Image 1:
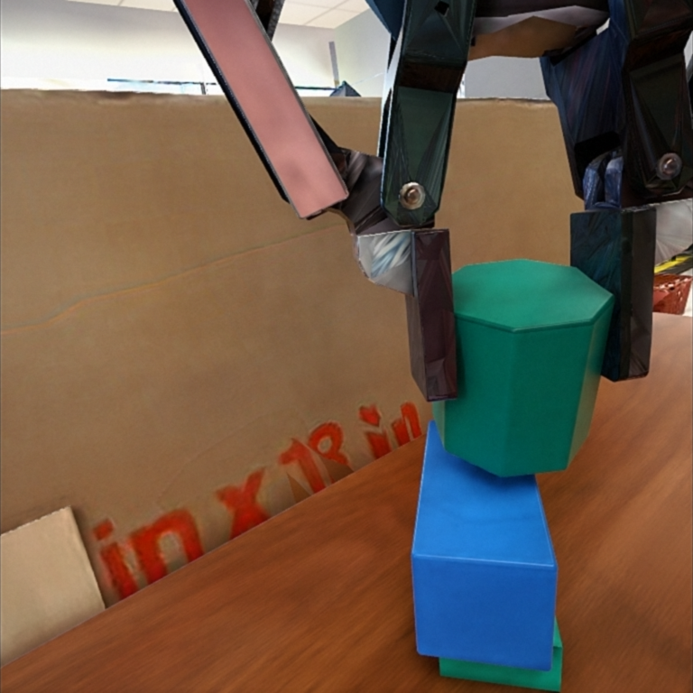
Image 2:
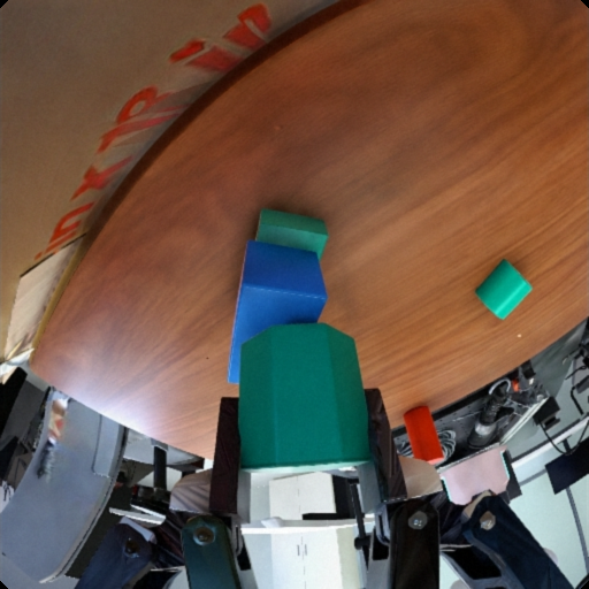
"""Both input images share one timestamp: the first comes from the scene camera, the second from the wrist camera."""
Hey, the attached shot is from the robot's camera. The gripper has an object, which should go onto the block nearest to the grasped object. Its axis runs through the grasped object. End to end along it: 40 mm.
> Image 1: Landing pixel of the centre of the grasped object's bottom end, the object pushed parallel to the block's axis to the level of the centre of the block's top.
(506, 452)

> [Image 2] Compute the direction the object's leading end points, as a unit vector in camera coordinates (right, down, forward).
[-0.06, -0.78, 0.62]

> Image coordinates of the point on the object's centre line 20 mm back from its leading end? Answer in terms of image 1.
(512, 362)

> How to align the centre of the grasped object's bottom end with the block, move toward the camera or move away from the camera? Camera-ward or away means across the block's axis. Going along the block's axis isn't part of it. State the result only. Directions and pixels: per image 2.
Away

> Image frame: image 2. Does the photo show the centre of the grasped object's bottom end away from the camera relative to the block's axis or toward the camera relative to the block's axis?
Toward

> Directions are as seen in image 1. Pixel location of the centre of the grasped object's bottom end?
(506, 424)

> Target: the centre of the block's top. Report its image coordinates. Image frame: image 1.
(477, 474)

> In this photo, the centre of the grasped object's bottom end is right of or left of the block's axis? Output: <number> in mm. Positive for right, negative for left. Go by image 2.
10.4

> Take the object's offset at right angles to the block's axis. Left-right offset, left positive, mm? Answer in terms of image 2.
-10.4 mm

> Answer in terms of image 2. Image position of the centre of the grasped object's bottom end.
(297, 351)

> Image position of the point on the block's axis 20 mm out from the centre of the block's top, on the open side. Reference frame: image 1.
(476, 405)

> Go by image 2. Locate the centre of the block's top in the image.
(268, 348)

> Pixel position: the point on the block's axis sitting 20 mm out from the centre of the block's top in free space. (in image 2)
(269, 393)

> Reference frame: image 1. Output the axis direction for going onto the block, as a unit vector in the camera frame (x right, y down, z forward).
[0.10, 0.94, 0.32]

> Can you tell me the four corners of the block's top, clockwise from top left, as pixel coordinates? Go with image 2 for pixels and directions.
(240, 283), (329, 297), (287, 389), (226, 383)

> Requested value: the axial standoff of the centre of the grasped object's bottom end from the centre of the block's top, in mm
8.7

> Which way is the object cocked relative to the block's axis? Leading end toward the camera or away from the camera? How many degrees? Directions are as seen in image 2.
11° toward

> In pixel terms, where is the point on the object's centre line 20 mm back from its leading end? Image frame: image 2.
(301, 407)

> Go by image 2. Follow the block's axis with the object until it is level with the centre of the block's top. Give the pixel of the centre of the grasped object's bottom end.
(296, 332)

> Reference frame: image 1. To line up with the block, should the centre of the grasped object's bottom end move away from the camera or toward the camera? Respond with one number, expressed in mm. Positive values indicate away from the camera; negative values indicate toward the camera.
-11.3

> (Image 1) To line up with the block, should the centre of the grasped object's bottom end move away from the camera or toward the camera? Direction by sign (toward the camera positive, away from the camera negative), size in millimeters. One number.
11.3
